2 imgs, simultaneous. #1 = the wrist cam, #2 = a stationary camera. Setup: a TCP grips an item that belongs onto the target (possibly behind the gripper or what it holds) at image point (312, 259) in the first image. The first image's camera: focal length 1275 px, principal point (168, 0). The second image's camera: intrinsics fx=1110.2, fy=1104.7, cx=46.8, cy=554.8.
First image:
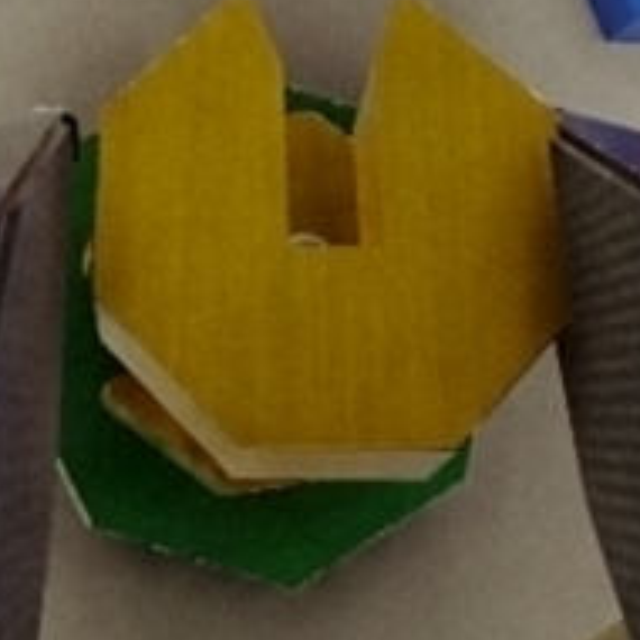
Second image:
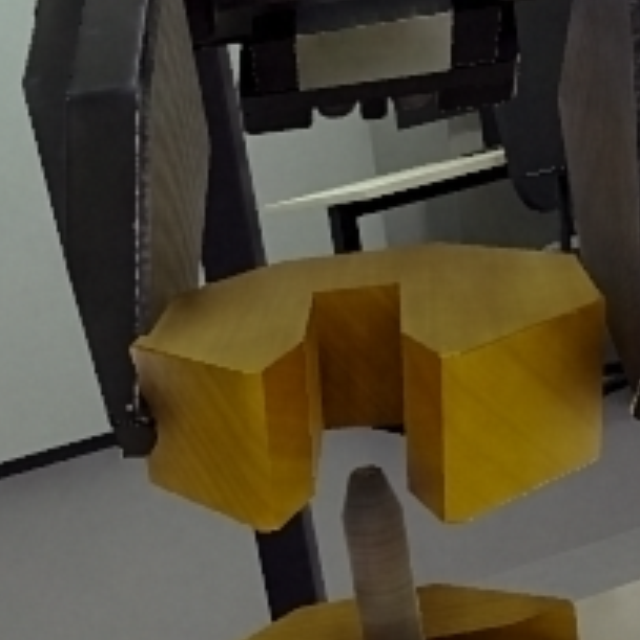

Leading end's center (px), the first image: (318, 254)
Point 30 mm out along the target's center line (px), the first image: (403, 177)
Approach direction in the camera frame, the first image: [-0.09, 0.37, 0.93]
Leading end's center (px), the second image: (363, 441)
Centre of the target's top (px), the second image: (366, 480)
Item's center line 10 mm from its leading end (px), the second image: (357, 332)
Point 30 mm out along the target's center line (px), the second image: (310, 135)
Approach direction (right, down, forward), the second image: [0.23, 0.93, 0.28]
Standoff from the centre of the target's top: 3.6 mm
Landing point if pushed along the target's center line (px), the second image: (369, 479)
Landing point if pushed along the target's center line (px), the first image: (309, 261)

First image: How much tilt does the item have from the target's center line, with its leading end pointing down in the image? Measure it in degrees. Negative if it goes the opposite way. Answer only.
7

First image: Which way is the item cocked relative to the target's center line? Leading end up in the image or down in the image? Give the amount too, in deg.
7 degrees down

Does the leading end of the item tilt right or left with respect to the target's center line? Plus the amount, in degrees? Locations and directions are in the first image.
6 degrees right

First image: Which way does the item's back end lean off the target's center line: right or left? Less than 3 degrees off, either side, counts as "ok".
Left

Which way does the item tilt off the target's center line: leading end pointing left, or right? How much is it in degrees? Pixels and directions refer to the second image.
5 degrees left

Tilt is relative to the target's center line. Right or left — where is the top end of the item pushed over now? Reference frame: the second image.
It is pushed over to the right.
